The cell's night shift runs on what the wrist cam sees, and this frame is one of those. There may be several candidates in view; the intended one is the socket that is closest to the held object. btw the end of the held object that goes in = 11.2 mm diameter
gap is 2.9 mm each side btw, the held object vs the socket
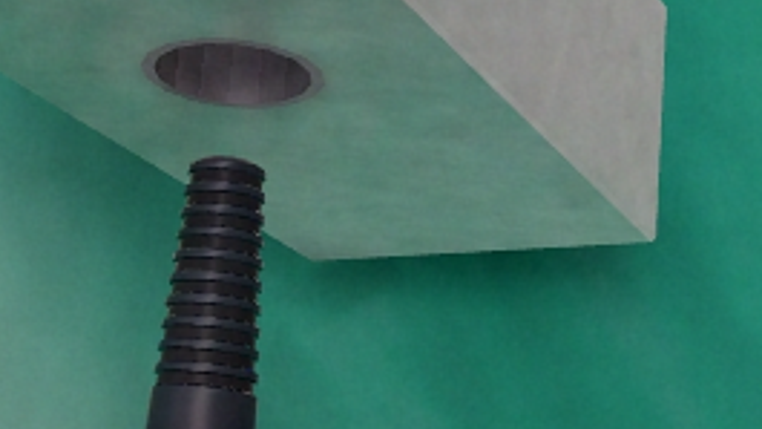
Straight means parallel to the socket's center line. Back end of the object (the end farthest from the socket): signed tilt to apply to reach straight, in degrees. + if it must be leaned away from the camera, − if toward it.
-5°

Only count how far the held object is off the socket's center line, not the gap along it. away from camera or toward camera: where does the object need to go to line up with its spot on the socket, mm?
toward camera, 2.0 mm
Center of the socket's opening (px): (232, 75)
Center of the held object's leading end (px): (228, 162)
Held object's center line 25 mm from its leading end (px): (204, 390)
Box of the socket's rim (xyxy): [155, 43, 311, 104]
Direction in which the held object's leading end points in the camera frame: [0.11, -0.98, 0.14]
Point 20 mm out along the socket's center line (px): (213, 251)
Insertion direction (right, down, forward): [0.12, -0.97, 0.22]
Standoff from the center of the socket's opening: 9.3 mm
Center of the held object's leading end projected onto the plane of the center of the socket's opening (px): (236, 82)
